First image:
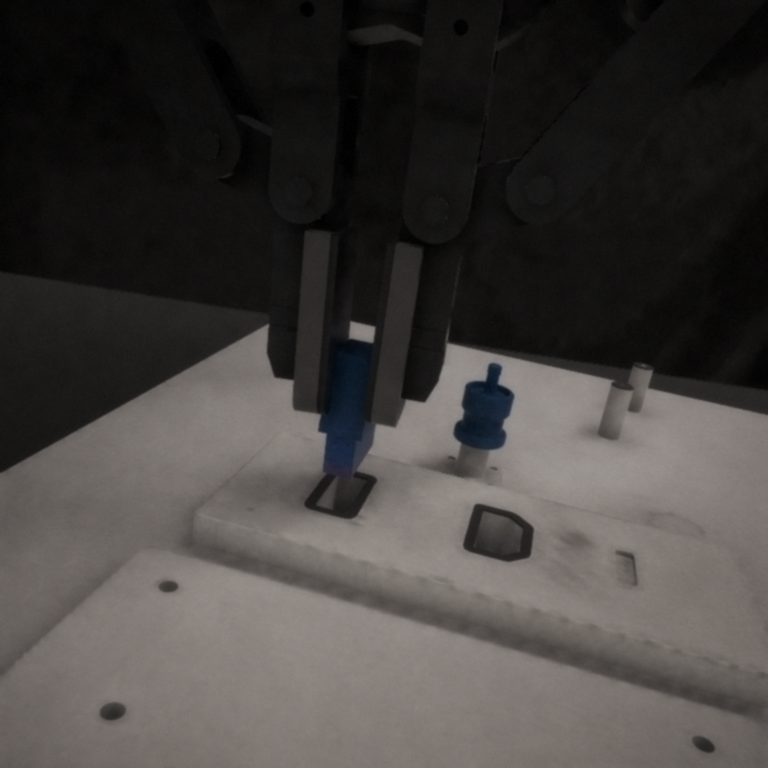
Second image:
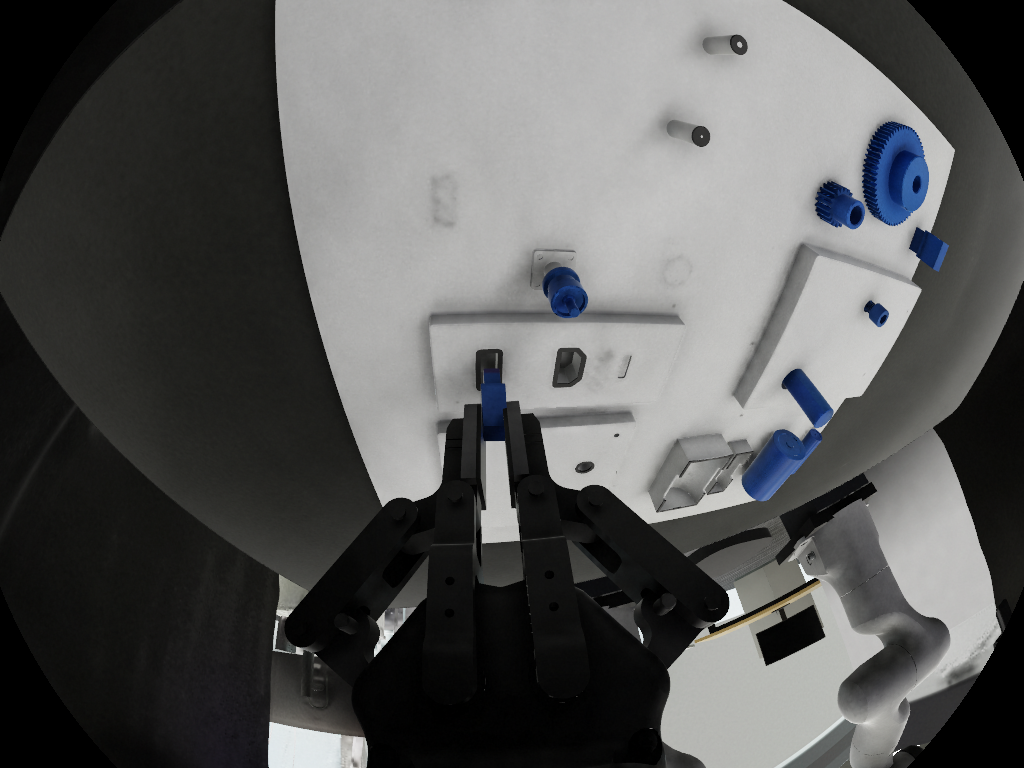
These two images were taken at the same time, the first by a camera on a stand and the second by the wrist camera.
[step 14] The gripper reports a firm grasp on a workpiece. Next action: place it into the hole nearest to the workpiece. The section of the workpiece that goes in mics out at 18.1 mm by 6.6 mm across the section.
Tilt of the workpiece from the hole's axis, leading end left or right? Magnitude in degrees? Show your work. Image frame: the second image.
Leading end at (490, 383)
20 mm back along its center line: (493, 419)
If it were straight, that would be at (494, 417)
The difference has a component of 1.2 px left
At about 2.54 px/mm, that's 1.2 / 2.54 = 0.5 mm
Its rear end leans asin(0.5 / 20) = 1° that way, so its leading end points right
Answer: Right, 1°

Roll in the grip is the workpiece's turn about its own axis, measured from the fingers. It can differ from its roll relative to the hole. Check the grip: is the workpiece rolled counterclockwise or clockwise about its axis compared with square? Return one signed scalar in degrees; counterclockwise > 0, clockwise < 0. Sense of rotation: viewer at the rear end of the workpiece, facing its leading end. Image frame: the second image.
-6

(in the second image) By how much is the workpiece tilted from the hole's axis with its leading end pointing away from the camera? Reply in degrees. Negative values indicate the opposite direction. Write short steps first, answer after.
If it were straight, the workpiece would be seen about 42° from end-on
It's seen about 46° from end-on
Its rear end leans 46 - 42 = 4° farther from the camera, so its leading end points closer to the camera
Answer: -4
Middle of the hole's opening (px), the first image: (342, 491)
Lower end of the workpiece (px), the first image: (348, 458)
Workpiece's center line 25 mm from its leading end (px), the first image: (362, 356)
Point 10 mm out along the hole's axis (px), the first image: (349, 451)
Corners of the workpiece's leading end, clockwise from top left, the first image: (346, 438), (372, 445), (350, 479), (322, 472)
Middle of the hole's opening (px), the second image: (489, 370)
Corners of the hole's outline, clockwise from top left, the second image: (480, 353), (498, 353), (497, 386), (480, 387)
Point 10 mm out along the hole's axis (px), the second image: (490, 385)
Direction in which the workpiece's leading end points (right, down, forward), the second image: [-0.09, -0.72, 0.69]
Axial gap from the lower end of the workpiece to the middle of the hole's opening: 8.4 mm
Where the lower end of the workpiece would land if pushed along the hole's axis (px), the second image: (489, 370)
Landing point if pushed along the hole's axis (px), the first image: (343, 491)

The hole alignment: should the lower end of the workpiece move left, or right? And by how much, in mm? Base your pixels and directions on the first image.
Left, 0.1 mm

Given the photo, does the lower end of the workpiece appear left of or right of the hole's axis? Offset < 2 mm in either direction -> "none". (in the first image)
none

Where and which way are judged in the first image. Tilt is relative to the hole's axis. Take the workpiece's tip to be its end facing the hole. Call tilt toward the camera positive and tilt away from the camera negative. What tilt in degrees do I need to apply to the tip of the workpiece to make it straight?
+4°

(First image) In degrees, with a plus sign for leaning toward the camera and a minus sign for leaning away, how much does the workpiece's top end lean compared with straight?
+4°
